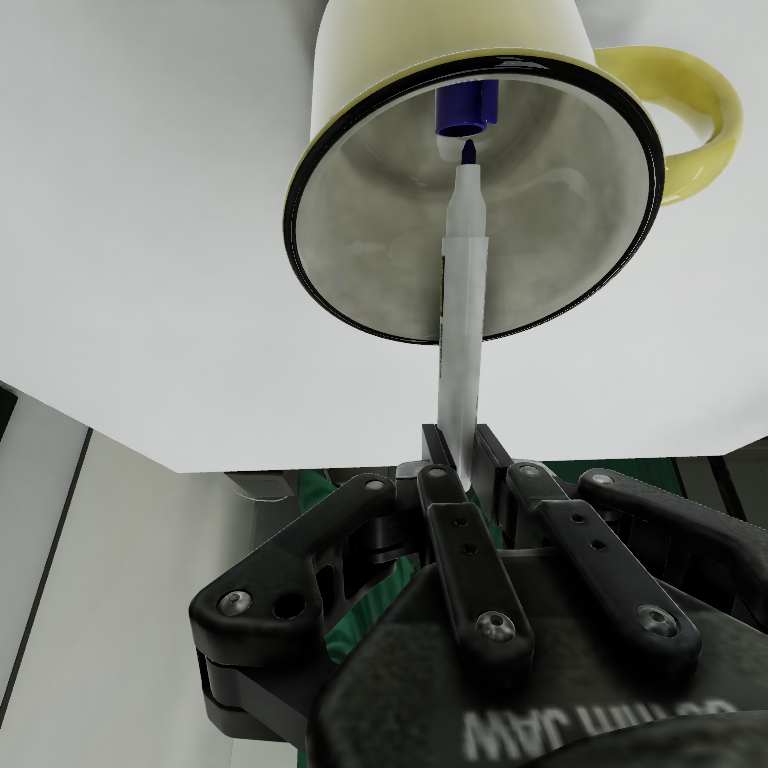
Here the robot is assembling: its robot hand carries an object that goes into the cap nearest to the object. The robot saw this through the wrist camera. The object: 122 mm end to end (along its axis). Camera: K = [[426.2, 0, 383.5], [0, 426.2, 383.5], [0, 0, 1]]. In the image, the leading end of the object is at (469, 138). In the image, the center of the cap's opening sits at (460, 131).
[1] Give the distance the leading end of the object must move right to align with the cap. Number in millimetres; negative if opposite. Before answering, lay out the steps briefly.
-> Leading end at (469, 138), cap at (460, 131)
Gap along the axis ≈ 2.4 mm
Pushed straight in, it lands at (469, 130)
Its miss has a component of 9.3 px right
Scale that way ≈ 3.34 px/mm
Offset = 9.3 / 3.34 = 2.8 mm
Final answer: -2.8

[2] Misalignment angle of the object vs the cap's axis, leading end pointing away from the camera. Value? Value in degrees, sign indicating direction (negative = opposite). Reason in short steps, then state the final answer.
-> If it were straight, the object would be seen about 77° from end-on
It's seen about 79° from end-on
Its back end leans 79 - 77 = 2° away from the camera, so its leading end points toward the camera
Final answer: -2

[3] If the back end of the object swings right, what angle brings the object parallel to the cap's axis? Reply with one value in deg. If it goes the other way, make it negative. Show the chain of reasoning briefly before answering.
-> Leading end at (469, 138)
50 mm back along its center line: (462, 303)
If it were straight, that would be at (464, 304)
The difference has a component of 2.3 px left
At about 2.97 px/mm, that's 2.3 / 2.97 = 0.8 mm
Its back end leans asin(0.8 / 50) = 1° that way, so its leading end points right
Final answer: 1
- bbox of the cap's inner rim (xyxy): [438, 124, 482, 136]
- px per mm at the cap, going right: 3.3
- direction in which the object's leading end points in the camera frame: [-0.01, -0.95, -0.32]
